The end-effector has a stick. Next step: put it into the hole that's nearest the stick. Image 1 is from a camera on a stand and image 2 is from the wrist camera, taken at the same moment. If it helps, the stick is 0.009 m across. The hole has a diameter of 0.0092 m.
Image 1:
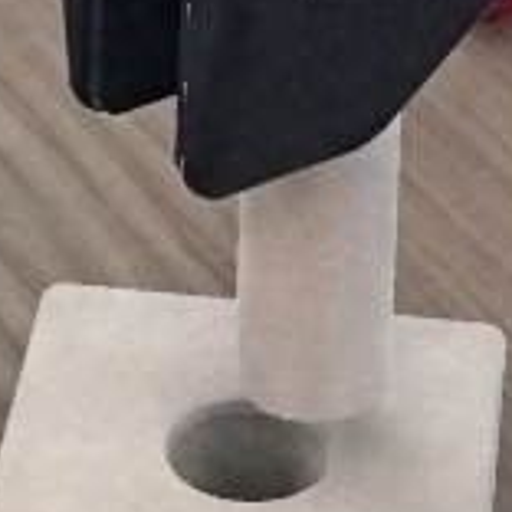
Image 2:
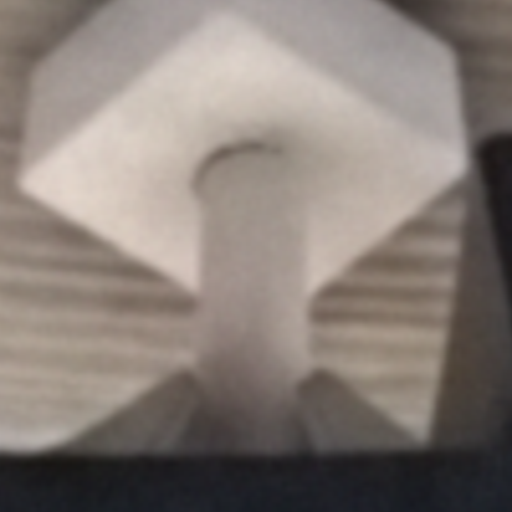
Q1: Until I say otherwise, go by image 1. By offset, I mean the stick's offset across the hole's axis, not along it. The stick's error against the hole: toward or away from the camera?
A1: Away

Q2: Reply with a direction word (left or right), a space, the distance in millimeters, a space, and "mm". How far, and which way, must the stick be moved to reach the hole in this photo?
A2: left 3.5 mm

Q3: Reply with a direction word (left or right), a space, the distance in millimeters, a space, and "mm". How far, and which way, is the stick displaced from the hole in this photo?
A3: right 3.5 mm
